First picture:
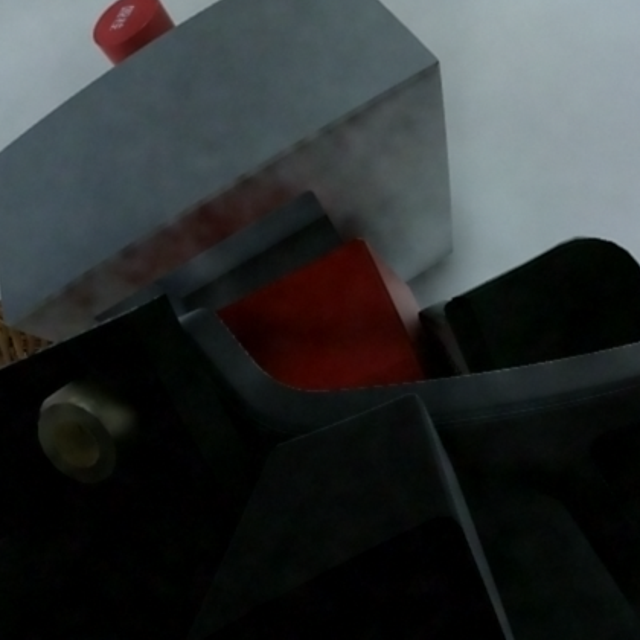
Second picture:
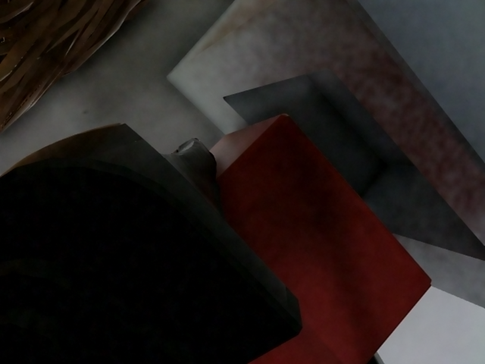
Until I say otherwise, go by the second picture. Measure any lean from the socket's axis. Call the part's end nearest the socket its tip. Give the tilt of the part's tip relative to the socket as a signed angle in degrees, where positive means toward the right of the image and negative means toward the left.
+5.2°
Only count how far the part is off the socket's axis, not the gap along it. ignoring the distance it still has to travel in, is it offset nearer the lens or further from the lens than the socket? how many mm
further from the lens, 17.4 mm
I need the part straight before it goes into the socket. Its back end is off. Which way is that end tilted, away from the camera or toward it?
Toward the camera.
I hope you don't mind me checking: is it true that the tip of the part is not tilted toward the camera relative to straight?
Yes
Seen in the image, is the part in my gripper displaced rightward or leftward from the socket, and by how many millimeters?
Leftward, 0.8 mm
